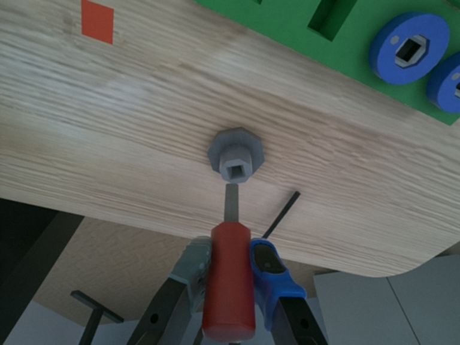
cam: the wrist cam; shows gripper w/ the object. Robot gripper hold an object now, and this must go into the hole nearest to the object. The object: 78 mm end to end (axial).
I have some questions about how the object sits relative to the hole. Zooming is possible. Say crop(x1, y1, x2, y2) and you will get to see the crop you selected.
crop(140, 100, 310, 270)
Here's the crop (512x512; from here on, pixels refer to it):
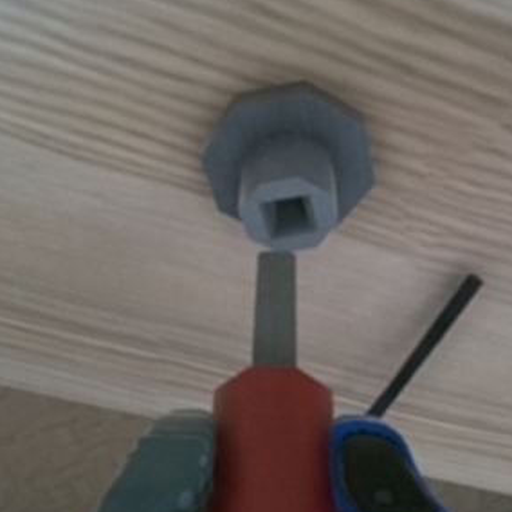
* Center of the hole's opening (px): [288, 217]
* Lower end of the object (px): [277, 261]
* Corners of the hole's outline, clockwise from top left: [260, 203], [307, 195], [316, 231], [271, 238]
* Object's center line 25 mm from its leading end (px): [274, 357]
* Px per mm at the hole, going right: 3.9
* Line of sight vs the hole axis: 39.3°
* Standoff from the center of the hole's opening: 37.4 mm
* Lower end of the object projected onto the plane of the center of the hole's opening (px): [279, 155]
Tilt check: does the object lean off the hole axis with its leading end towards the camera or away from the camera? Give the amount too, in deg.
0.5° away
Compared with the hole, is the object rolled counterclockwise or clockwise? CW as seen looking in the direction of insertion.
Clockwise
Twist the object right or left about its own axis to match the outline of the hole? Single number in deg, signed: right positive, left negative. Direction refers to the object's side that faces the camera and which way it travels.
-12.1
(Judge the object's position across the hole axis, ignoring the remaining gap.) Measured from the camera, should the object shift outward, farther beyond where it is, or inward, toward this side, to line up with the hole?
Outward
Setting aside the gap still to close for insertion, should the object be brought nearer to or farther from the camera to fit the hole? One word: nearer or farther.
farther
